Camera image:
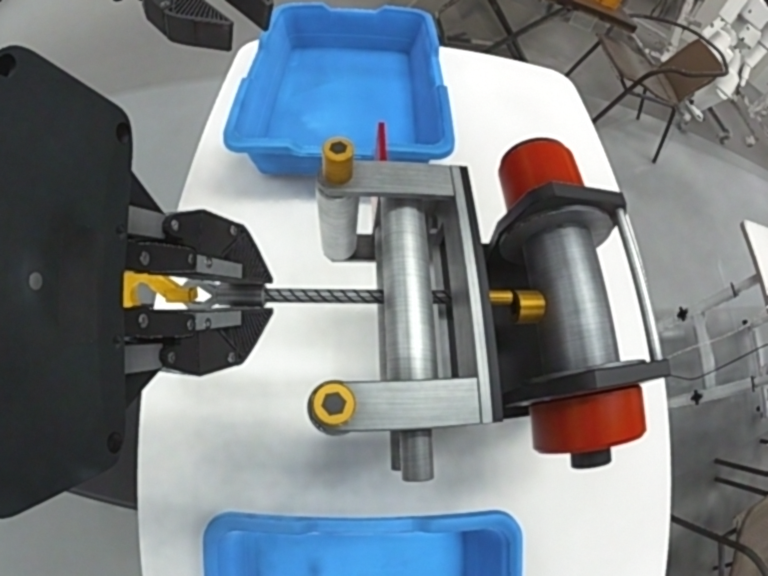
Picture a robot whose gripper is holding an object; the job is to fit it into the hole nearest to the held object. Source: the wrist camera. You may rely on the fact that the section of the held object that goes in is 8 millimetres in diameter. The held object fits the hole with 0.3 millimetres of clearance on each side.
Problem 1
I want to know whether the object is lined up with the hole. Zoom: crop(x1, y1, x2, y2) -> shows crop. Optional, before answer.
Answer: crop(470, 240, 570, 340)
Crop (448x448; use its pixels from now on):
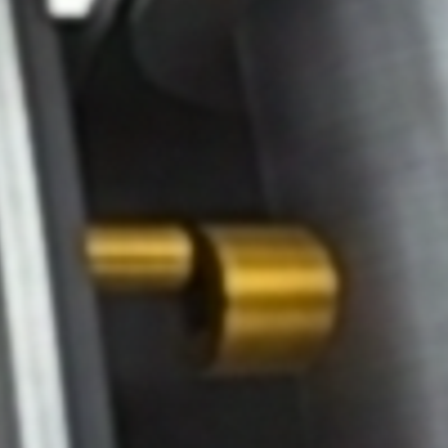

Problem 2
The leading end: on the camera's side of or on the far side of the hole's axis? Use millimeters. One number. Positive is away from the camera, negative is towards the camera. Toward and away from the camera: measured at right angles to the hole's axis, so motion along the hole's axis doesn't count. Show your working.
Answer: Leading end at [180, 258], hole at [194, 301]
Gap along the axis ≈ 4.2 mm
Pushed straight in, it lands at [209, 257]
Its miss has a component of 14.3 px towards the camera
Scale that way ≈ 3.19 px/mm
Offset = 14.3 / 3.19 = 4.5 mm
Answer: -4.5
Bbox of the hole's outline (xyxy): [180, 266, 209, 335]
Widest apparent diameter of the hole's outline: 69 px
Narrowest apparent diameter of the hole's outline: 29 px
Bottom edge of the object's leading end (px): [180, 288]
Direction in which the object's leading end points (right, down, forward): [0.99, 0.01, 0.10]
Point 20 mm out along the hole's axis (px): [59, 303]
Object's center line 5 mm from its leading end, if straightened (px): [146, 258]
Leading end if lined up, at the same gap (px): [167, 301]
